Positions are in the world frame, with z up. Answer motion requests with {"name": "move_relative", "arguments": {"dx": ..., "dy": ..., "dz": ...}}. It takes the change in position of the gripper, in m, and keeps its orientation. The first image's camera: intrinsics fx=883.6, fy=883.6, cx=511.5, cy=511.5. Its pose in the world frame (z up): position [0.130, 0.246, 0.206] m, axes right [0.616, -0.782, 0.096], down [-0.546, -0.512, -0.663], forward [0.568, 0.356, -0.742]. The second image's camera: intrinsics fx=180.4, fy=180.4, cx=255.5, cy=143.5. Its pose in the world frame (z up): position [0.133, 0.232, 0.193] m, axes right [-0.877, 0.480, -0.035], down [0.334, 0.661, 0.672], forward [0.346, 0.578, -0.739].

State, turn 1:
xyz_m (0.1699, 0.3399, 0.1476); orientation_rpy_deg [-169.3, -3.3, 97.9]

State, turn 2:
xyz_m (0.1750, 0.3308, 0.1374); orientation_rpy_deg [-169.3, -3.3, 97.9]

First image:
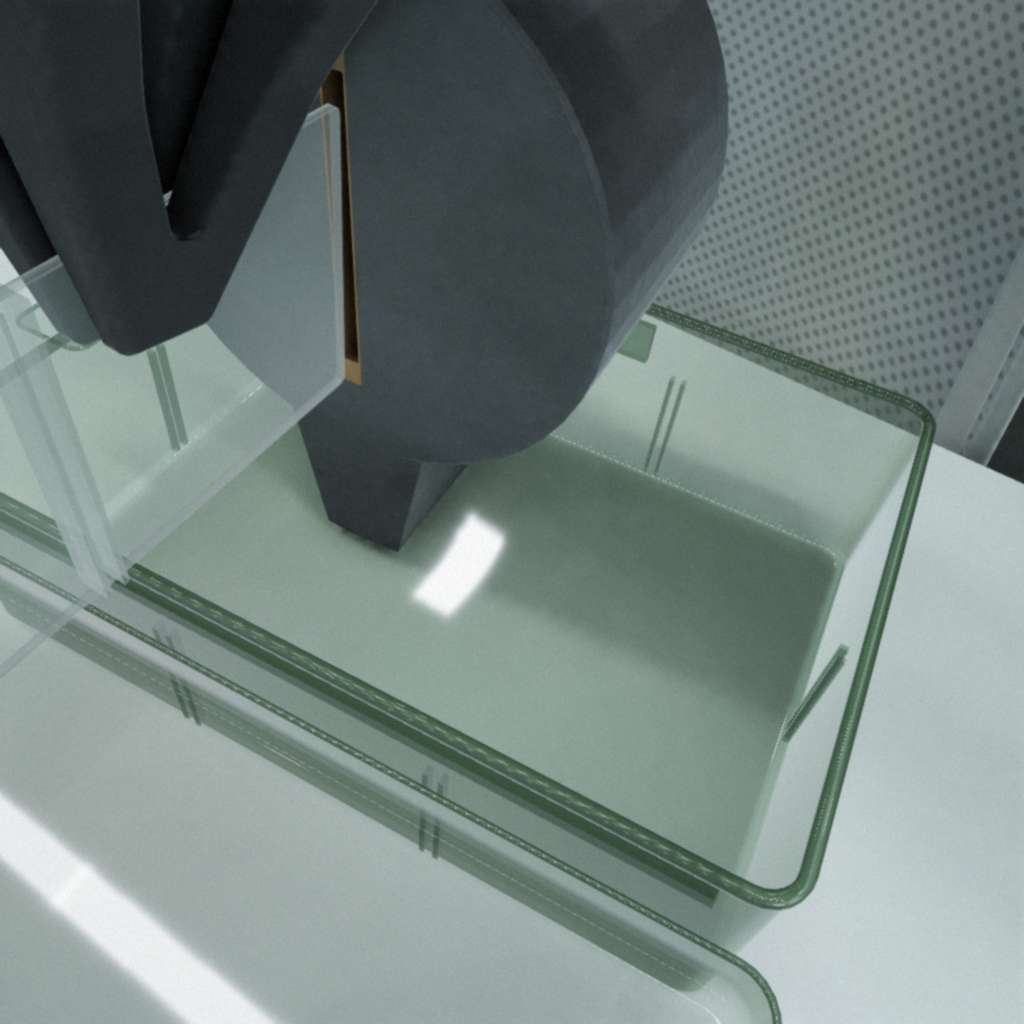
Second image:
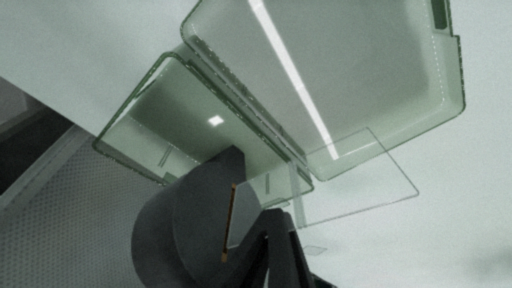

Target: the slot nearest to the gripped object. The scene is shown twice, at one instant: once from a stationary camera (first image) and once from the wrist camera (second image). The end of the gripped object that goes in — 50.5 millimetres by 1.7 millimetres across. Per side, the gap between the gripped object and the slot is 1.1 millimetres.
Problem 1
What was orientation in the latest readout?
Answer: [-169.3, -3.3, 97.9]

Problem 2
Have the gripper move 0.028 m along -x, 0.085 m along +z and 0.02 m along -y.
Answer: {"name": "move_relative", "arguments": {"dx": -0.0280, "dy": -0.0200, "dz": 0.0850}}

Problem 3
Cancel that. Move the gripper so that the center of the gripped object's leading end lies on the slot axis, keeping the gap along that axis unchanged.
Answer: {"name": "move_relative", "arguments": {"dx": -0.0011, "dy": 0.0056, "dz": -0.0019}}
